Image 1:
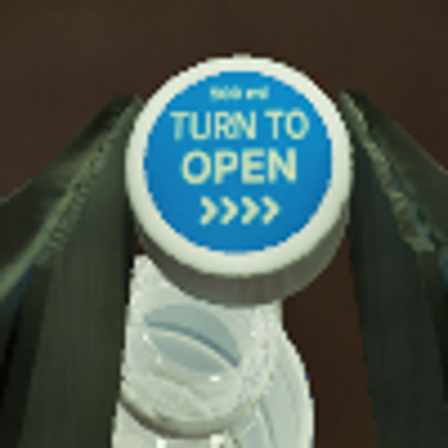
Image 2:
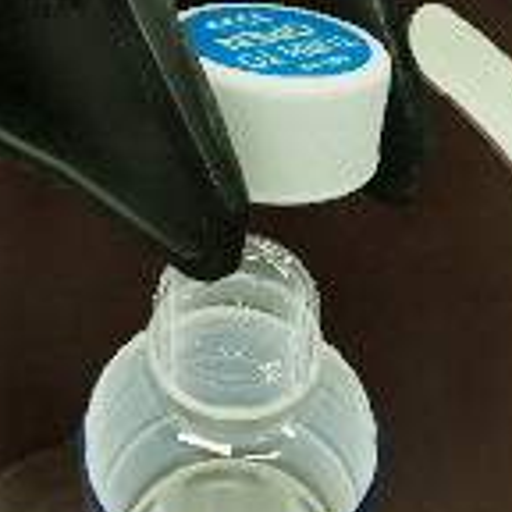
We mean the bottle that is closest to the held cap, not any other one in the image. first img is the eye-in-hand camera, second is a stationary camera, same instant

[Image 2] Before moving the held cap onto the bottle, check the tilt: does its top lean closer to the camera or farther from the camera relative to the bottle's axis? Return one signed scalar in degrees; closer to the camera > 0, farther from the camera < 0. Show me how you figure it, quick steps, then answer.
Bottom at (261, 144)
10 mm back along its center line: (269, 74)
If it were straight, that would be at (267, 86)
The difference has a component of 14.7 px farther from the camera
At about 5.05 px/mm, that's 14.7 / 5.05 = 2.9 mm
Its top leans asin(2.9 / 10) = 17° that way, so its bottom points closer to the camera
So: -17
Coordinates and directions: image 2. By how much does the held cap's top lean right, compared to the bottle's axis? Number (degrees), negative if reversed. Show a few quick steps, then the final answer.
Bottom at (261, 144)
10 mm back along its center line: (269, 74)
If it were straight, that would be at (267, 86)
The difference has a component of 1.1 px right
At about 7.93 px/mm, that's 1.1 / 7.93 = 0.1 mm
Its top leans asin(0.1 / 10) = 1° that way, so its bottom points left
So: 1
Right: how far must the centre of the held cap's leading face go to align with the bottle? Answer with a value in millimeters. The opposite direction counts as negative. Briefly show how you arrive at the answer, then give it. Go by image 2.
Bottom at (261, 144), bottle at (237, 290)
Gap along the axis ≈ 32.7 mm
Pushed straight on, it lands at (246, 294)
Its miss has a component of 9.3 px right
Scale that way ≈ 6.29 px/mm
Offset = 9.3 / 6.29 = 1.5 mm
So: -1.5
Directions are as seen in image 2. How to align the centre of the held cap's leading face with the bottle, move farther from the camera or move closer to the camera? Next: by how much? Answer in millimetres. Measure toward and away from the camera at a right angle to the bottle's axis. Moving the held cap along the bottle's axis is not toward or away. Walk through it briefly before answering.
Image 2: bottom at (261, 144), bottle at (237, 290)
Image 1: bottom at (241, 194), bottle at (207, 303)
Let g be the gap along the axis, d the offset away from image 2's camera, and s the offset to the right in image 2
s ≈ 1.5 mm
In image 2 it looks 19.3 mm out along the axis: 0.6 g + 0.8 d - 0.01 s = 19.3
In image 1 it looks 15.1 mm out along the axis: 0.43 g - 0.82 d + 0.38 s = 15.1
Solving: g = 32.8 mm, d = -0.5 mm
So: farther, 0.5 mm
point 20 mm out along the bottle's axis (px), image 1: (229, 246)
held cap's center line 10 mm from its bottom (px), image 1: (239, 170)
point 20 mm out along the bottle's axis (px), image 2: (244, 205)
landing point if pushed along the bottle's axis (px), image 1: (203, 294)
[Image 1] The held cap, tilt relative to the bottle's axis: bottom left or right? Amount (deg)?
right, 8°
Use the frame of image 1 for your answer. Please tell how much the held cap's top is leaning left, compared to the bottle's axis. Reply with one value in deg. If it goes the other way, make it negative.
8
